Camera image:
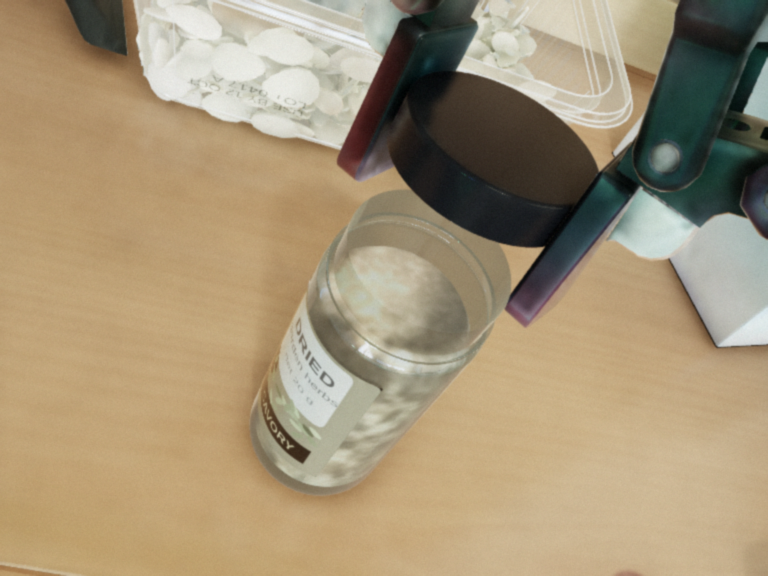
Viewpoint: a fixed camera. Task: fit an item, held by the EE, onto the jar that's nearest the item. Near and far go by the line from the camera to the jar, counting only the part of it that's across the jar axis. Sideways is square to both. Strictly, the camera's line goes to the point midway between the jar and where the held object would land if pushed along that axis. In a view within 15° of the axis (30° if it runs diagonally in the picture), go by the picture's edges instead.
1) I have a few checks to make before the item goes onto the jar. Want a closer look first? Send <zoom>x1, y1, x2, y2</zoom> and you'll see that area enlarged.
<zoom>190, 0, 590, 400</zoom>
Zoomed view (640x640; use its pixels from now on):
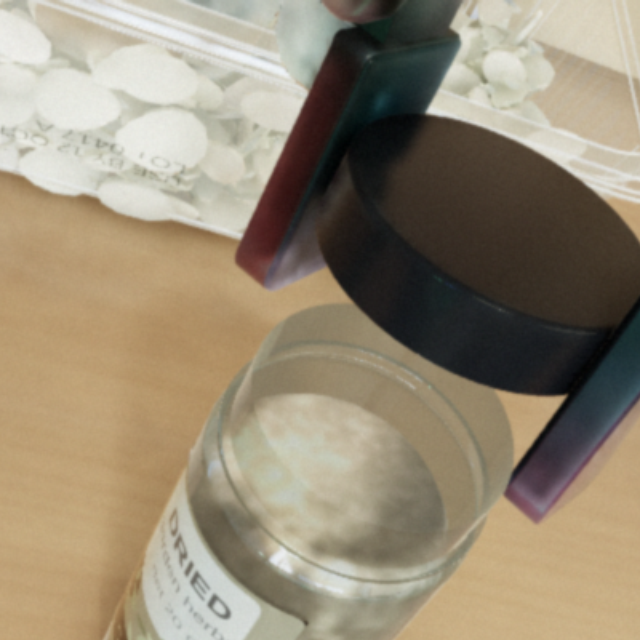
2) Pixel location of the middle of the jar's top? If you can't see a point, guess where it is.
x=387, y=410
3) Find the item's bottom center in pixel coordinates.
x=468, y=279
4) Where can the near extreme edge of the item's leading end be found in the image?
x=416, y=356
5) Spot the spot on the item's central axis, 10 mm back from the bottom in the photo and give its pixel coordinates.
x=504, y=218
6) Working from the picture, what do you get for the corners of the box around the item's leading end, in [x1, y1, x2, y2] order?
[314, 176, 613, 398]
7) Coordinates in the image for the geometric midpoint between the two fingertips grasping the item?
x=410, y=377
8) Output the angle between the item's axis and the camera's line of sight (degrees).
61 deg
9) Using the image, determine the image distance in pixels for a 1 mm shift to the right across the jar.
8.0
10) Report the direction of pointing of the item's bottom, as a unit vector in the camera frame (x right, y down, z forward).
[-0.37, 0.66, 0.65]
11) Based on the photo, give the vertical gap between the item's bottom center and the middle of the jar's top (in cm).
0.9 cm
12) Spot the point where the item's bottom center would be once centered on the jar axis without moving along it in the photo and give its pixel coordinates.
x=415, y=366
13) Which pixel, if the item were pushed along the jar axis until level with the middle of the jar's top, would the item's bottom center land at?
x=439, y=323
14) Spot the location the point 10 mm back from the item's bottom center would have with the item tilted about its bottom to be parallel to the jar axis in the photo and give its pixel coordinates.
x=503, y=224
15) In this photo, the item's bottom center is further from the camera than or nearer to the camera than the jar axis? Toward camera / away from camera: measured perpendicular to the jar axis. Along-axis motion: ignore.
Further
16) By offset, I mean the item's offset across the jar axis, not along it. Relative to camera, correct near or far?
Near
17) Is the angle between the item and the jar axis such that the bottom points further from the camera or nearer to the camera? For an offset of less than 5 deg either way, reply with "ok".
Nearer
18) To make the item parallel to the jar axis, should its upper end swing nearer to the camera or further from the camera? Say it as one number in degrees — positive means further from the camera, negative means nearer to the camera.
-8
